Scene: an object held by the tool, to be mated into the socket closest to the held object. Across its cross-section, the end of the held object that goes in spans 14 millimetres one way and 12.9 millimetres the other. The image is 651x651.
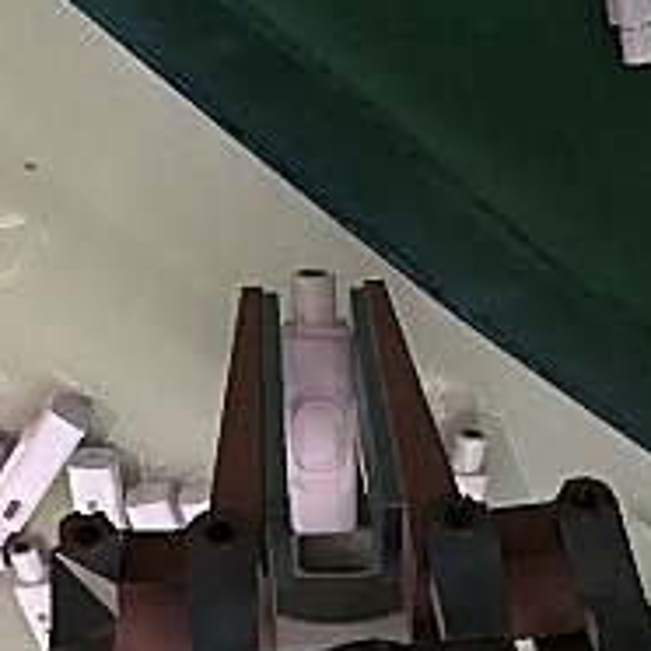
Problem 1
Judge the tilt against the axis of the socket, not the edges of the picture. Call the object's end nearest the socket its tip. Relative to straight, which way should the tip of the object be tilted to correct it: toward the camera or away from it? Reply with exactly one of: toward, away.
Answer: away
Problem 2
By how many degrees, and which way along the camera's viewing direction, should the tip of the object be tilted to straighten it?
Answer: 2° away from the camera
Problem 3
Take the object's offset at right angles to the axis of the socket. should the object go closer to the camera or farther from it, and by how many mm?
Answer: closer to the camera, 5.6 mm
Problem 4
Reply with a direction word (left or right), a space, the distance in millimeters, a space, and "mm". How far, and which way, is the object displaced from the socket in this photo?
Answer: left 2.2 mm
